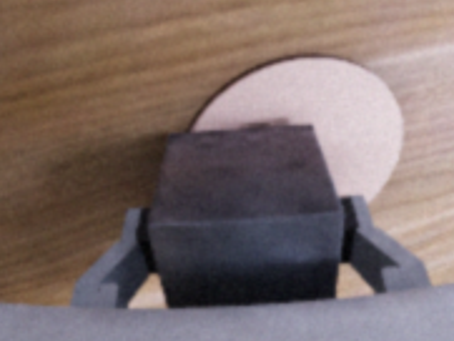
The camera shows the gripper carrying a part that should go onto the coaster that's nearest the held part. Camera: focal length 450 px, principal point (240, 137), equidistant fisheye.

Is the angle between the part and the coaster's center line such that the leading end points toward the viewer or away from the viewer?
away
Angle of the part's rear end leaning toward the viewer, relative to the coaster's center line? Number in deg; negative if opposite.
+10
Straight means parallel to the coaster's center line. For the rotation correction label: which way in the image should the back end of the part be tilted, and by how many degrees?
Right, 7°
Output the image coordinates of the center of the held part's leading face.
(245, 190)
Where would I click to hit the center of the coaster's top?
(298, 166)
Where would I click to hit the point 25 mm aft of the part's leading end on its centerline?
(247, 231)
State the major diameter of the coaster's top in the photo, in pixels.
235 px
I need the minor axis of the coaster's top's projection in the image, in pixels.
175 px
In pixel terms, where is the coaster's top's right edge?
(403, 122)
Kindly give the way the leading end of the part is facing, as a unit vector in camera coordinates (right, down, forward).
[-0.02, -0.47, 0.88]
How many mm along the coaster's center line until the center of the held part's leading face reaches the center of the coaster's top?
8 mm
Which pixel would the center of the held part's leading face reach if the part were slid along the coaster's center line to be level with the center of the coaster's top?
(240, 176)
